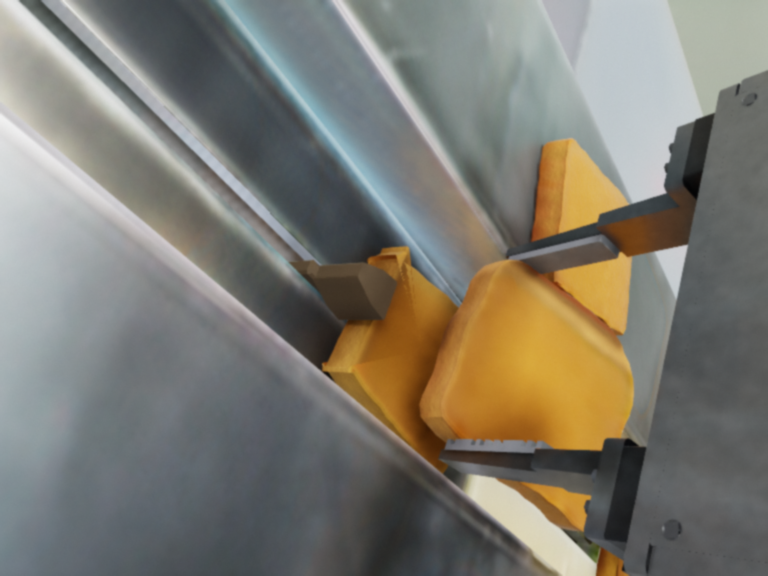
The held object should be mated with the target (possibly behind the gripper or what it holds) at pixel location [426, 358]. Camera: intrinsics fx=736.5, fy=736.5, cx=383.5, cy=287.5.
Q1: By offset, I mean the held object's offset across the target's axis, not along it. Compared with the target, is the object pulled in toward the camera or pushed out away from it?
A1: Pushed out
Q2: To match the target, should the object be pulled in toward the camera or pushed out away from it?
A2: Pulled in
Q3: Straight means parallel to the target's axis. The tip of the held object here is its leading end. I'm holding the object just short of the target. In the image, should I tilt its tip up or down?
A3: Up
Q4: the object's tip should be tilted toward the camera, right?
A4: yes
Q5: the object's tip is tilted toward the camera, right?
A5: no
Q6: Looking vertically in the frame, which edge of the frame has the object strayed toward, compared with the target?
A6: The bottom edge
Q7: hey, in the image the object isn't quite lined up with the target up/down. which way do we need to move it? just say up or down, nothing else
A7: up
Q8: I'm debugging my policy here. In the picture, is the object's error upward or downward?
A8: Downward
